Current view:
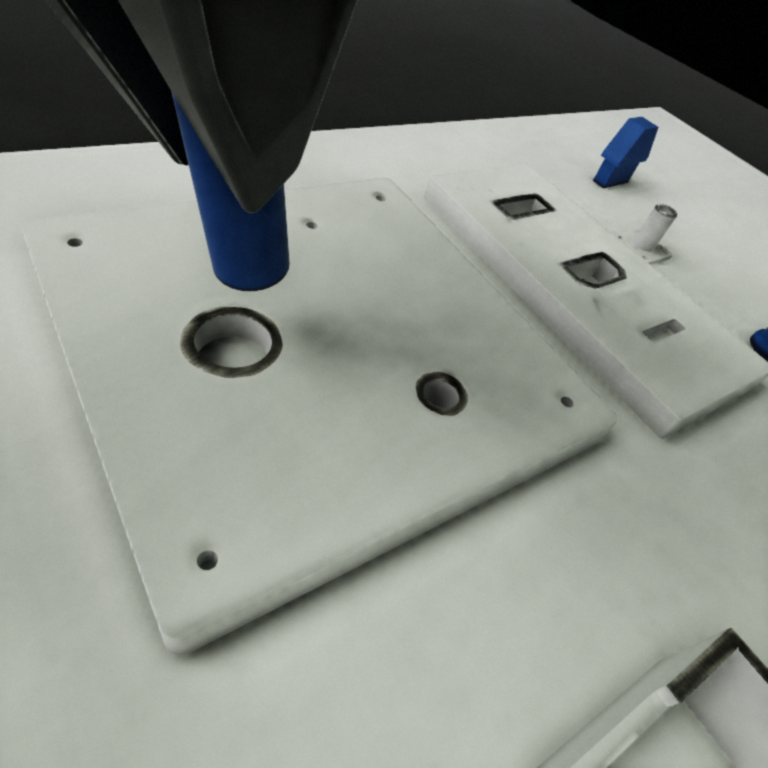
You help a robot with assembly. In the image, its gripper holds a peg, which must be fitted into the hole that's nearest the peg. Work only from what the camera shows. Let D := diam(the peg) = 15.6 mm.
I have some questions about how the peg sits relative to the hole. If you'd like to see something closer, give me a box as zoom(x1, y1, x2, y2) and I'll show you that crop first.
zoom(140, 180, 370, 410)
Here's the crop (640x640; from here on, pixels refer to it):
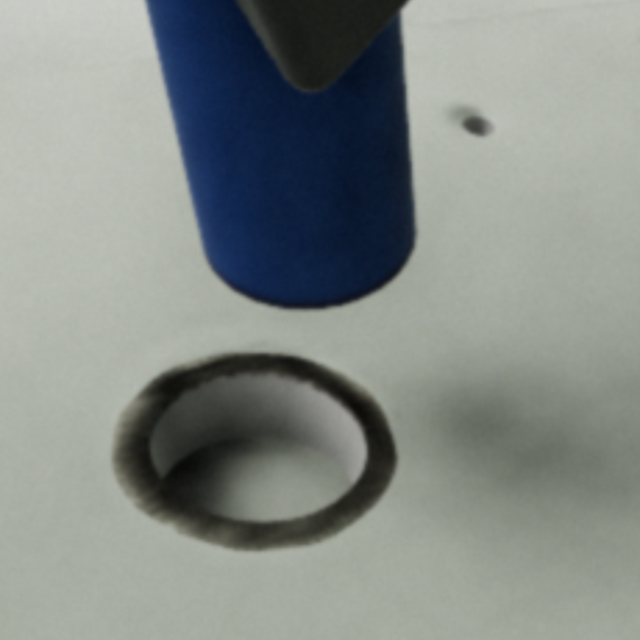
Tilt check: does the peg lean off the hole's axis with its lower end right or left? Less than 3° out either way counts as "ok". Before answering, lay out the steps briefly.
Lower end at (310, 236)
10 mm back along its center line: (295, 132)
If it were straight, that would be at (315, 122)
The difference has a component of 20.2 px left
At about 14.82 px/mm, that's 20.2 / 14.82 = 1.4 mm
Its back end leans asin(1.4 / 10) = 8° that way, so its lower end points right
Answer: Right
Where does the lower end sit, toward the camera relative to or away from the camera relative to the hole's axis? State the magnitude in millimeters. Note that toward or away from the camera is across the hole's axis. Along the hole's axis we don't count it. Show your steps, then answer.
Lower end at (310, 236), hole at (260, 443)
Gap along the axis ≈ 18.9 mm
Pushed straight in, it lands at (303, 416)
Its miss has a component of 29.0 px away from the camera
Scale that way ≈ 8.59 px/mm
Offset = 29.0 / 8.59 = 3.4 mm
Answer: Away, 3.4 mm
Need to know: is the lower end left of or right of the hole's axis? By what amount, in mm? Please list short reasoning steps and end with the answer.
Lower end at (310, 236), hole at (260, 443)
Gap along the axis ≈ 18.9 mm
Pushed straight in, it lands at (303, 416)
Its miss has a component of 42.5 px right
Scale that way ≈ 12.46 px/mm
Offset = 42.5 / 12.46 = 3.4 mm
Answer: Right, 3.4 mm
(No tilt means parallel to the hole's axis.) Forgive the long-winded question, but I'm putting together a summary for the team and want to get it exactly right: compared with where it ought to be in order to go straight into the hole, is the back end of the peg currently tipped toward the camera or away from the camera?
Toward
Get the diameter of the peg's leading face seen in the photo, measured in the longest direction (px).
213 px
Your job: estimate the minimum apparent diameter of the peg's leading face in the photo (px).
150 px
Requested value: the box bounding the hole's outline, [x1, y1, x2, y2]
[149, 370, 366, 521]
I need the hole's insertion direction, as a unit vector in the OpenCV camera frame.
[-0.21, 0.64, 0.74]
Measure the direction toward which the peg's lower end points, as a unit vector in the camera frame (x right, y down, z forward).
[-0.09, 0.55, 0.83]
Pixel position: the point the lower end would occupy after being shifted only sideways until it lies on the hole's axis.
(262, 262)
